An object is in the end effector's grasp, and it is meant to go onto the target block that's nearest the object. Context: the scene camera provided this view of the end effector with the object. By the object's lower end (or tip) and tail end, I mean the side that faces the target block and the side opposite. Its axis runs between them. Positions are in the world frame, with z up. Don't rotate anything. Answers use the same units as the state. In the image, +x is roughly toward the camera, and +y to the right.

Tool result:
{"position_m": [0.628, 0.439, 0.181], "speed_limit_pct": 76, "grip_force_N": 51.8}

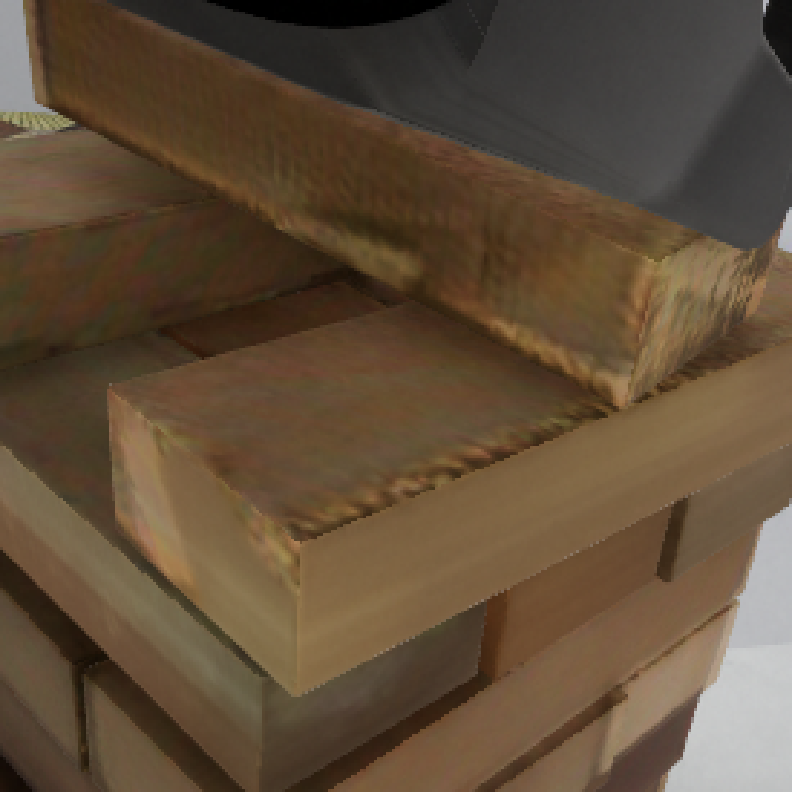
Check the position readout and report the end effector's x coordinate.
0.628 m
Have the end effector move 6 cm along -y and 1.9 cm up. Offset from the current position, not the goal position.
[0.000, -0.060, 0.019]
